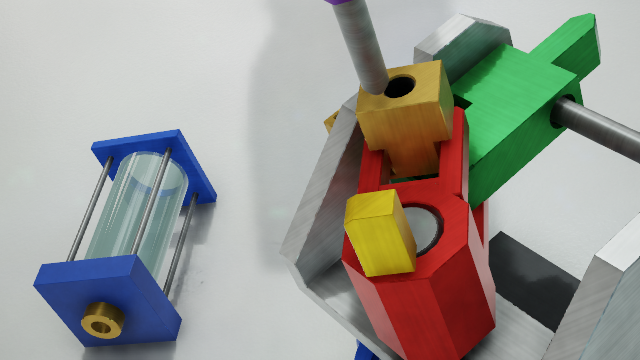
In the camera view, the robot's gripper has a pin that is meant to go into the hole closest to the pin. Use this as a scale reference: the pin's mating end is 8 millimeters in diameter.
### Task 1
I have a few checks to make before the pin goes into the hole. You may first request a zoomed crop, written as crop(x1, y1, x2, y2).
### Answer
crop(290, 0, 460, 170)
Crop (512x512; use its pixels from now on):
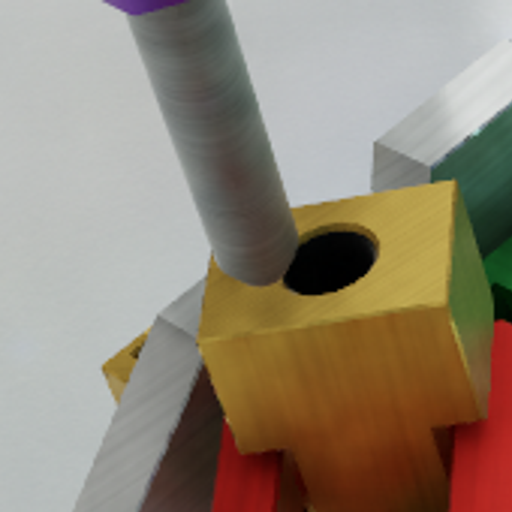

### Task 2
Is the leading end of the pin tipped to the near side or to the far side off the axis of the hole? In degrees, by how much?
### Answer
22.1° to the far side

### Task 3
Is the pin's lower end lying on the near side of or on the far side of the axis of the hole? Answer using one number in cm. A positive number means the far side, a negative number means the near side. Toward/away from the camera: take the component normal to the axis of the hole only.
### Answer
-0.20

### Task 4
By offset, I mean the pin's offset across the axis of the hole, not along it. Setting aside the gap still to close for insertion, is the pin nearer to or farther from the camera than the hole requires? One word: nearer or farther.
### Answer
nearer

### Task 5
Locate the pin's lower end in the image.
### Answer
(262,263)

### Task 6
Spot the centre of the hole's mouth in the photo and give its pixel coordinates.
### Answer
(327,259)

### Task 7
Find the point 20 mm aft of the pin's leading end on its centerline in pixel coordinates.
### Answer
(225,153)

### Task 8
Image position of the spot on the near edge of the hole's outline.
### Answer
(337,287)

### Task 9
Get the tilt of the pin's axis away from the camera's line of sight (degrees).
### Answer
29.9

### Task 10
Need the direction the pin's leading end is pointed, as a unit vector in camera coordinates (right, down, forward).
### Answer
[0.21, 0.39, 0.90]

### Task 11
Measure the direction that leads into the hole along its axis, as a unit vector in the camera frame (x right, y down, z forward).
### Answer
[0.31, 0.68, 0.66]

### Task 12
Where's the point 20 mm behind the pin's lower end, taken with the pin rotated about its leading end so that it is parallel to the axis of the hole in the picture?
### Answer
(200,95)

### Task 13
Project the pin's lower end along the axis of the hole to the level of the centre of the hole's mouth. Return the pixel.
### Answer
(273,293)

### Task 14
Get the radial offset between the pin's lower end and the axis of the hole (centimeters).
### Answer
0.61
